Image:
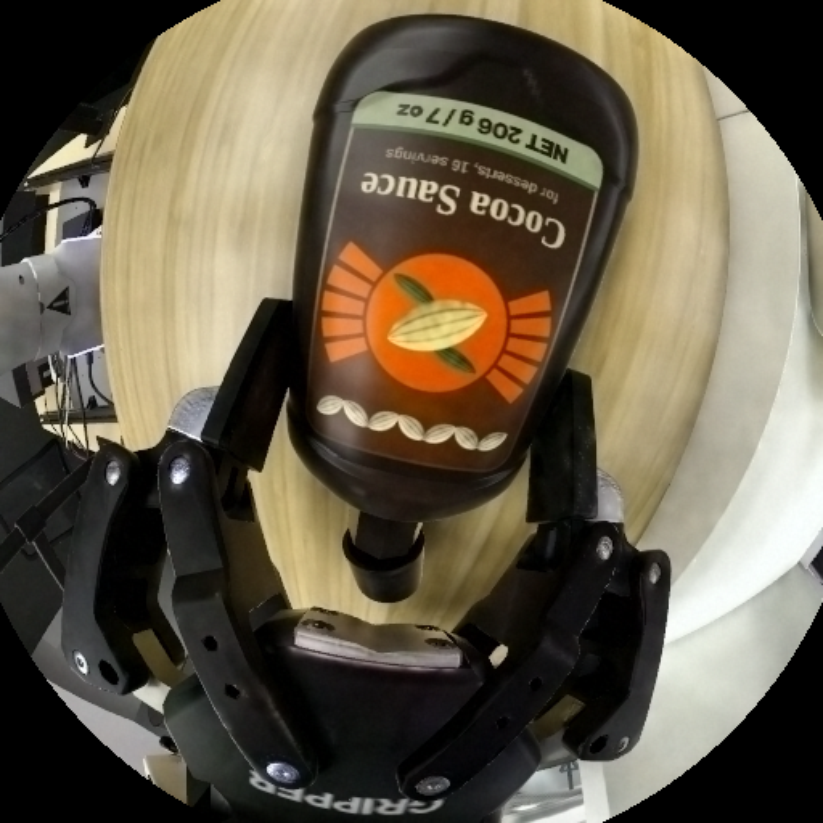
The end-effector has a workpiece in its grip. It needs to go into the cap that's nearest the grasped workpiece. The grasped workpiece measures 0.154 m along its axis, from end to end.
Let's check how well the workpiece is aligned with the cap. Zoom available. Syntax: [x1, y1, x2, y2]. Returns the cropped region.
[190, 270, 570, 650]
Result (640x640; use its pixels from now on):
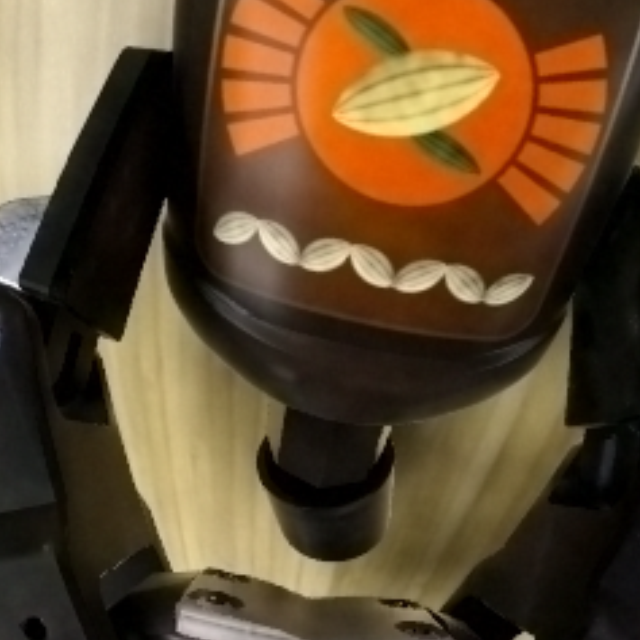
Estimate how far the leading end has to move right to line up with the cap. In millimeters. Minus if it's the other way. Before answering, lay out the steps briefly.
Leading end at (324, 440), cap at (324, 453)
Gap along the axis ≈ 4.3 mm
Pushed straight in, it lands at (326, 453)
Its miss has a component of 1.6 px right
Scale that way ≈ 4.45 px/mm
Offset = 1.6 / 4.45 = 0.4 mm
=> -0.4
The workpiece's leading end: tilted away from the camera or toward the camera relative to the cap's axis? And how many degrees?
away, 5°
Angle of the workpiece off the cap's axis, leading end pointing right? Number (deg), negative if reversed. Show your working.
Leading end at (324, 440)
50 mm back along its center line: (372, 244)
If it were straight, that would be at (297, 232)
The difference has a component of 72.0 px right
At about 6.03 px/mm, that's 72.0 / 6.03 = 11.9 mm
Its tail end leans asin(11.9 / 50) = 14° that way, so its leading end points left
=> -14
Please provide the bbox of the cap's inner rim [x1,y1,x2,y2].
[264, 412, 385, 501]
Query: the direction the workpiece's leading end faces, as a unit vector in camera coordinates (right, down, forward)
[-0.21, 0.86, 0.46]
